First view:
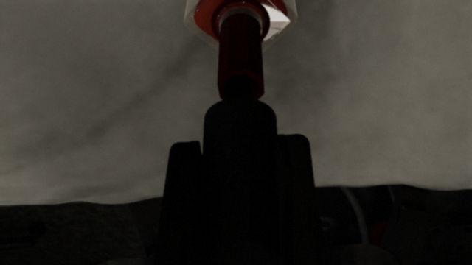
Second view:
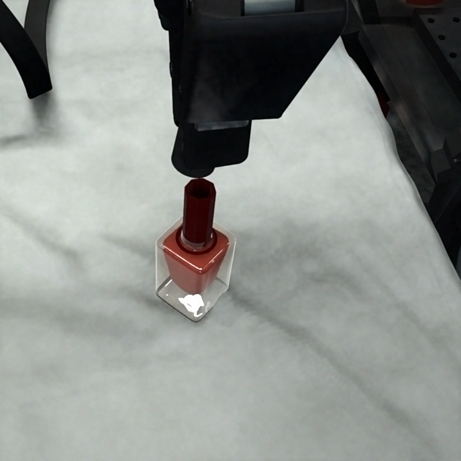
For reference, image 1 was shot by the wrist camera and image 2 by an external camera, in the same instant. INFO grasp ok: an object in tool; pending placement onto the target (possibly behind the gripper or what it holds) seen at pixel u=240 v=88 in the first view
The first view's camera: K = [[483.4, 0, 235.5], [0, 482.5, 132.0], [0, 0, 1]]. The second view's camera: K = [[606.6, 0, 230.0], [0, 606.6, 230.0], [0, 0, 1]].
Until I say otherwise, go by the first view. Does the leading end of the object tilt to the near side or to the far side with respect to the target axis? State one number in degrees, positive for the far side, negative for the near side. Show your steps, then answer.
Leading end at (240, 119)
30 mm back along its center line: (241, 239)
If it were straight, that would be at (240, 227)
The difference has a component of 13.6 px to the far side
At about 2.98 px/mm, that's 13.6 / 2.98 = 4.6 mm
Its rear end leans asin(4.6 / 30) = 9° that way, so its leading end points to the near side
=> -9
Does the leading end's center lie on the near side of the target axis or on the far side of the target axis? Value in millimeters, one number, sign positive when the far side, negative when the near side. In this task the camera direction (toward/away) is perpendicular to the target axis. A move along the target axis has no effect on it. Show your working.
The first view: leading end at (240, 119), target at (240, 88)
The second view: leading end at (193, 162), target at (200, 189)
Let g be the gap along the axis, d the offset away from the first view's camera, and s the offset to the right in the first view
s ≈ -0.2 mm
In the first view it looks 7.3 mm out along the axis: 0.63 g + 0.78 d = 7.3
In the second view it looks -3.5 mm across the axis (right is positive): 0.99 d - 0.15 s = -3.5
Solving: g = 16.0 mm, d = -3.6 mm
=> -3.6
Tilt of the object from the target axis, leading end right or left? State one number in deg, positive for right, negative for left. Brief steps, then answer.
Leading end at (240, 119)
30 mm back along its center line: (241, 239)
If it were straight, that would be at (240, 227)
The difference has a component of 0.6 px right
At about 5.19 px/mm, that's 0.6 / 5.19 = 0.1 mm
Its rear end leans asin(0.1 / 30) = 0° that way
=> 0
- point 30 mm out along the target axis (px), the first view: (241, 175)
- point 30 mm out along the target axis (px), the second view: (204, 134)
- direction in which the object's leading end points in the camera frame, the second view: [-0.24, 0.61, 0.76]
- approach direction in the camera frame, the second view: [-0.09, 0.61, 0.79]
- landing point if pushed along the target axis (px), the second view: (191, 190)
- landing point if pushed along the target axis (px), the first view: (240, 77)
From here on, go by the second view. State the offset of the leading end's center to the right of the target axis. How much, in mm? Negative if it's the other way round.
-3.5
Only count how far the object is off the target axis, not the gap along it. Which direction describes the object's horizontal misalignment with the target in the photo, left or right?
Left
